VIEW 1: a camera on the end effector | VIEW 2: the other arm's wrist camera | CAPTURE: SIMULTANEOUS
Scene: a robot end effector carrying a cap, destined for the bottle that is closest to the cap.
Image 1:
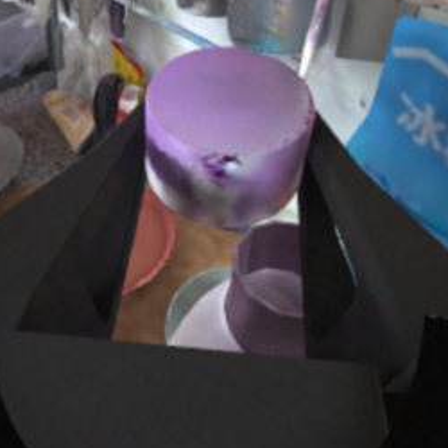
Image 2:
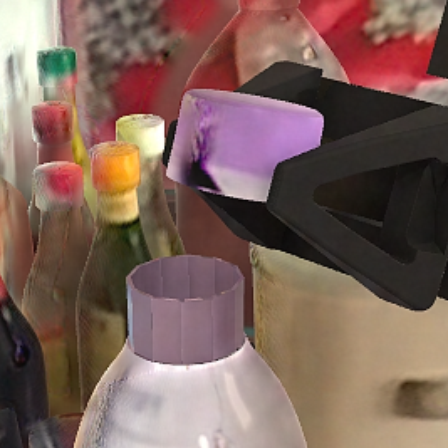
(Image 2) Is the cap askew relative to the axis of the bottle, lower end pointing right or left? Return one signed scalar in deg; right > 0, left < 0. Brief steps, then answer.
Lower end at [238, 187]
20 mm back along its center line: [249, 126]
If it were straight, that would be at [238, 128]
The difference has a component of 11.7 px right
At about 3.08 px/mm, that's 11.7 / 3.08 = 3.8 mm
Its top leans asin(3.8 / 20) = 11° that way, so its lower end points left
Answer: -11
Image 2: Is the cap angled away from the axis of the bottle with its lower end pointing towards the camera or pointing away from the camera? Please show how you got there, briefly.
If it were straight, the cap would be seen about 71° from end-on
It's seen about 82° from end-on
Its top leans 82 - 71 = 11° away from the camera, so its lower end points towards the camera
Answer: towards
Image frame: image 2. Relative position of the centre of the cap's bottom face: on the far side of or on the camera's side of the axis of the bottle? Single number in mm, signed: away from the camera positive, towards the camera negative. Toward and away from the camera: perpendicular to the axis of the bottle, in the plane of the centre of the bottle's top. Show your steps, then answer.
Image 2: lower end at [238, 187], bottle at [184, 277]
Image 1: lower end at [224, 158], bottle at [292, 263]
Let g be the gap along the axis, d the offset away from image 2's camera, and s the offset to the right in image 2
s ≈ 18.6 mm
In image 2 it looks 29.0 mm out along the axis: 0.92 g + 0.39 d - 0.01 s = 29.0
In image 1 it looks -27.1 mm across the axis (right is positive): 0.88 d - 0.47 s = -27.1
Solving: g = 40.6 mm, d = -20.9 mm
Answer: -20.9
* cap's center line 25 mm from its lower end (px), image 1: [230, 99]
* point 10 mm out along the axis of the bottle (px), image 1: [296, 242]
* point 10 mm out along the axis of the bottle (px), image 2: [184, 251]
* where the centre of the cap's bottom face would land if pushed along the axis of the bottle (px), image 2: [237, 300]
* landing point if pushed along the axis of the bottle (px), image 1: [214, 253]
